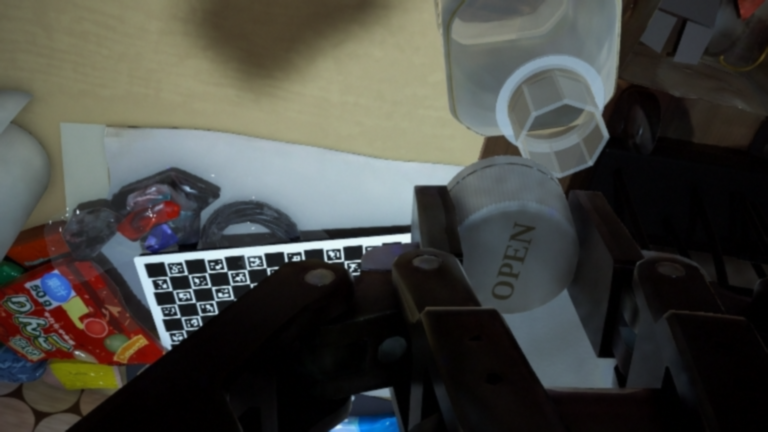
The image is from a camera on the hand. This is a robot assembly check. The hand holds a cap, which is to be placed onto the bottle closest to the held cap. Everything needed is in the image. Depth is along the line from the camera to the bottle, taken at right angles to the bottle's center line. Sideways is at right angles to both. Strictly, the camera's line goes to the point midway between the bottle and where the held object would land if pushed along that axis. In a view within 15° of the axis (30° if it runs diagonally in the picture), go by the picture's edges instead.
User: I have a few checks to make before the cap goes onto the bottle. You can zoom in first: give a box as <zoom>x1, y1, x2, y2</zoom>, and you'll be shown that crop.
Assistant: <zoom>280, 0, 700, 420</zoom>
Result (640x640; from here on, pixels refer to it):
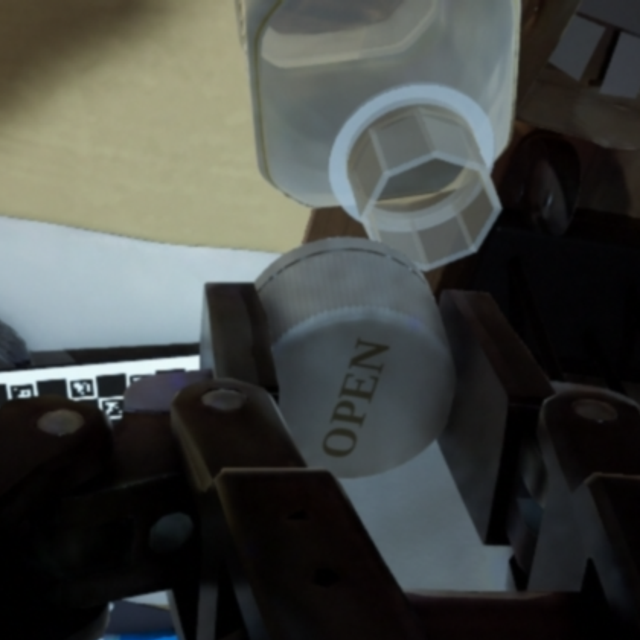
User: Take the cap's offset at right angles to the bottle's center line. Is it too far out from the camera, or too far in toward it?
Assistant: Too far in toward the camera, 8.3 mm.
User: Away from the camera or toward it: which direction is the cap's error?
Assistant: Toward the camera.
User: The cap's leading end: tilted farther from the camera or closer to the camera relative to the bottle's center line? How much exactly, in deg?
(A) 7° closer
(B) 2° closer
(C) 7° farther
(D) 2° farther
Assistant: C
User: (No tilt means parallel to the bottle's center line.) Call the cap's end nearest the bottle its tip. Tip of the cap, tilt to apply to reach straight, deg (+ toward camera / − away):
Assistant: 7°
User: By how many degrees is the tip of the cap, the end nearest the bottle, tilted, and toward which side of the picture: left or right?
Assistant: 2° to the left
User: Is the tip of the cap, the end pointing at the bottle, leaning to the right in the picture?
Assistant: No
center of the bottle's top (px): [431, 213]
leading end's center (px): [336, 324]
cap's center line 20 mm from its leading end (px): [354, 394]
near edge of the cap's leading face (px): [308, 241]
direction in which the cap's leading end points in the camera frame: [0.01, -0.50, 0.86]
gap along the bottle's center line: 35.0 mm
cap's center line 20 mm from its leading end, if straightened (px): [354, 407]
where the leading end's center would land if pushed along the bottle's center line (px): [311, 210]
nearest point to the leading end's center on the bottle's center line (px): [475, 327]
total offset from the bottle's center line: 22.2 mm
